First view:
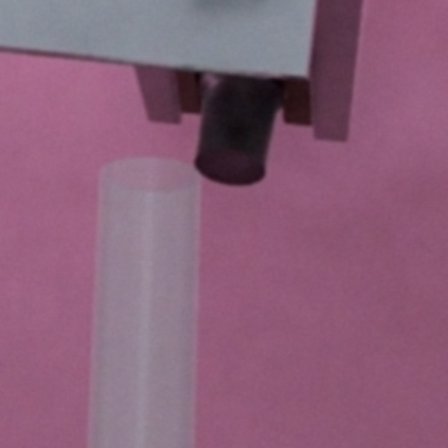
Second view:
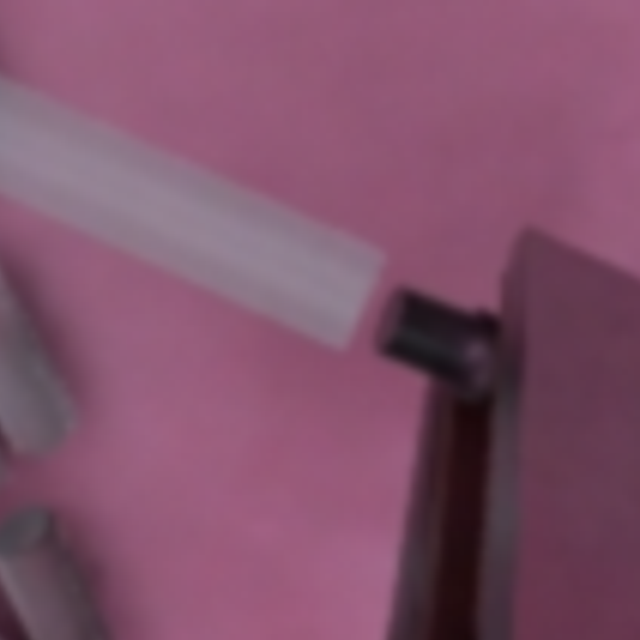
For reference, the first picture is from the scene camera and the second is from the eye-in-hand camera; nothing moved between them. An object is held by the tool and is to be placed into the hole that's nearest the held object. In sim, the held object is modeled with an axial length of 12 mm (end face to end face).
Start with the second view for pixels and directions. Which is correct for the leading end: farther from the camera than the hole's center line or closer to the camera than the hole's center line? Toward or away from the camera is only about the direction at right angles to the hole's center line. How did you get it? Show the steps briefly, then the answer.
The second view: leading end at (389, 319), hole at (365, 301)
The first view: leading end at (229, 167), hole at (149, 175)
Let g be the gap along the axis, d the offset away from the second view's camera, and s the offset downward in the second view
s ≈ 0.5 mm
In the second view it looks 2.9 mm out along the axis: 1.0 g - 0.06 d = 2.9
In the first view it looks 7.7 mm across the axis (right is positive): 0.75 d + 0.66 s = 7.7
Solving: g = 3.5 mm, d = 9.8 mm
Answer: farther
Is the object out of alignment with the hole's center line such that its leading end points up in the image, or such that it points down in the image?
down
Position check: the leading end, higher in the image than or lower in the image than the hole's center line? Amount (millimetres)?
0.5 mm lower
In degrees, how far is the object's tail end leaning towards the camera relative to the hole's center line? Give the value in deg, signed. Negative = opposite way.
-12
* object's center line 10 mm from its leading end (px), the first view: (243, 83)
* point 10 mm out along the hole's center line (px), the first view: (153, 79)
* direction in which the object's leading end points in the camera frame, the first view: [-0.23, 0.82, -0.52]
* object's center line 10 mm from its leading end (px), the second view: (478, 354)
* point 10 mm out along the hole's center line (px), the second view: (461, 346)
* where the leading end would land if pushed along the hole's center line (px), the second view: (357, 304)
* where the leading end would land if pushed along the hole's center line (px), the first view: (229, 200)
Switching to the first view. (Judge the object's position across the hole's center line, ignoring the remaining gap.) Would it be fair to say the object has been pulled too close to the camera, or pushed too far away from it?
pushed
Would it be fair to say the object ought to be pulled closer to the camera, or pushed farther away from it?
pulled
